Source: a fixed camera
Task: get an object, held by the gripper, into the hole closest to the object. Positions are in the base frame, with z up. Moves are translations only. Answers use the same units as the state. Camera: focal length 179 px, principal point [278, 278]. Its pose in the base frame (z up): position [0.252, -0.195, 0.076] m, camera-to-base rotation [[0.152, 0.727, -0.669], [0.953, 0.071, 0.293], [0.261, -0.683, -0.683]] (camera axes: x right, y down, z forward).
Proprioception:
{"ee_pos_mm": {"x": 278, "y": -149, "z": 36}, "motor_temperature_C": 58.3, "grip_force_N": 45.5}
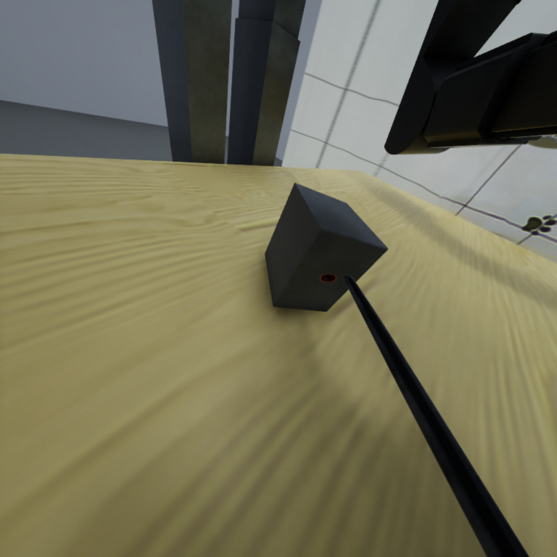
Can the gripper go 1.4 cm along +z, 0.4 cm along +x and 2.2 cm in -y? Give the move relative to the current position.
{"x": 4, "y": -22, "z": 14}
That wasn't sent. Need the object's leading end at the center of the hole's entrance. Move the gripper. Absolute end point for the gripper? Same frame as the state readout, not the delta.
{"x": 272, "y": -152, "z": 29}
